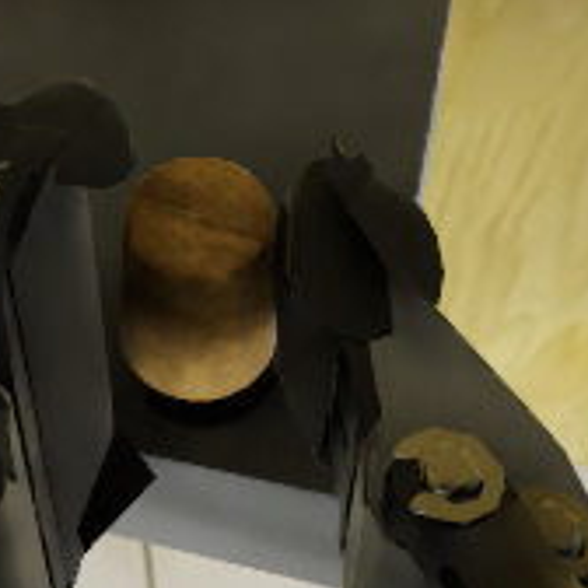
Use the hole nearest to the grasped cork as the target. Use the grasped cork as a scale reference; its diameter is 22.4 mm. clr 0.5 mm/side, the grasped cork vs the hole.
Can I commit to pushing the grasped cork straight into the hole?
Not yet. Swing the grasped cork's tail end 5° to the left and 6° away from the viewer, pivoting on its leading end. Then push it straight in.
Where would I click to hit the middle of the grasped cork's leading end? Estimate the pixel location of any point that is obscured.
[198, 327]
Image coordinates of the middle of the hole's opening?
[204, 353]
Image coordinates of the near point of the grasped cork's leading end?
[211, 401]
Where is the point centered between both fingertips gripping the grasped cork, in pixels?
[195, 210]
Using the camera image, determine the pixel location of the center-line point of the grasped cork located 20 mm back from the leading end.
[198, 259]
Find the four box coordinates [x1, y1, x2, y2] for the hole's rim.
[127, 286, 284, 427]
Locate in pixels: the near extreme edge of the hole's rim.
[219, 426]
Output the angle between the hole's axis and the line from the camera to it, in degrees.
29
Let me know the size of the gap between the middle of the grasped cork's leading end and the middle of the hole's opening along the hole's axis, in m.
0.0079
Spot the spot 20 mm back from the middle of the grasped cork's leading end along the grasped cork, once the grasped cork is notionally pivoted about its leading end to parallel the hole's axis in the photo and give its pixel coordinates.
[182, 248]
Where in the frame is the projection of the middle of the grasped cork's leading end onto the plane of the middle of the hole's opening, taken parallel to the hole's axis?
[203, 354]
